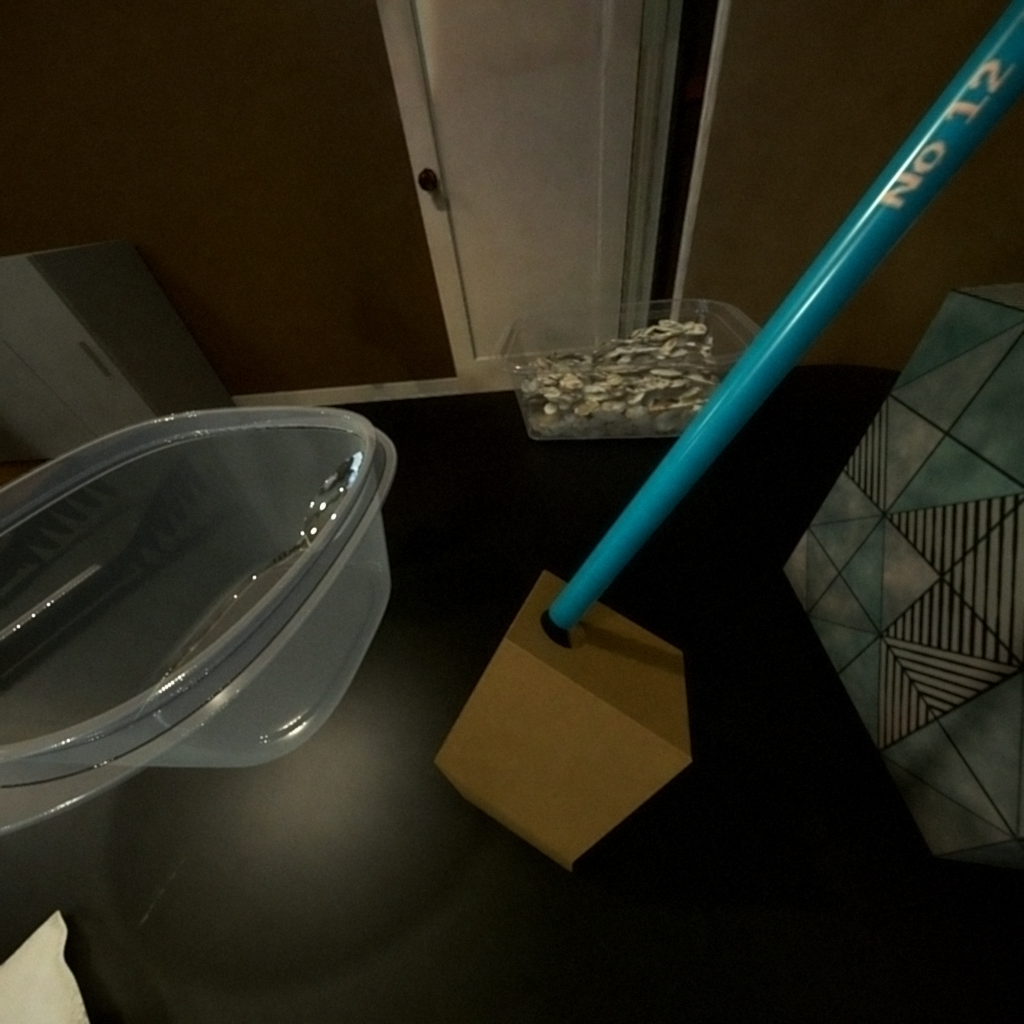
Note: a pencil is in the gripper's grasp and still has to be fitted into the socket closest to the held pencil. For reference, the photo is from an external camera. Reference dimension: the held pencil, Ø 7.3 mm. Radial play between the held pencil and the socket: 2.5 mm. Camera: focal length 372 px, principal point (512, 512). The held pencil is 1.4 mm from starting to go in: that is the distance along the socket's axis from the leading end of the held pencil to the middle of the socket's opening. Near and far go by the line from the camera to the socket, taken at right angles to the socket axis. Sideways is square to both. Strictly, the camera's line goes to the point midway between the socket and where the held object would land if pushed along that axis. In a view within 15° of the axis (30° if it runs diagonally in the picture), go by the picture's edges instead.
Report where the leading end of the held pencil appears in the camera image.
(560, 619)

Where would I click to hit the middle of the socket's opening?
(562, 628)

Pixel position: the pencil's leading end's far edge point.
(565, 611)

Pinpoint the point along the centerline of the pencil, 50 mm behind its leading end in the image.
(695, 450)

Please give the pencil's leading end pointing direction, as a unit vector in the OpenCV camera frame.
[-0.44, 0.76, 0.47]

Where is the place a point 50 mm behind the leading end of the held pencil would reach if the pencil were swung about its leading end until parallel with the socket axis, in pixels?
(677, 439)

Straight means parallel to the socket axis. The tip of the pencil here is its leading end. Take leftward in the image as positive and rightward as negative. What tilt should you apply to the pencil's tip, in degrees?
-4°

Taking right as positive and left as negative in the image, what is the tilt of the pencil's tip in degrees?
-4°

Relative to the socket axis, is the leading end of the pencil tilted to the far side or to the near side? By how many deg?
0 degrees

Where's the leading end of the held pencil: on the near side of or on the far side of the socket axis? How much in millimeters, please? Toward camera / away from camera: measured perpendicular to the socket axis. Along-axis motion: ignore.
far side, 1 mm
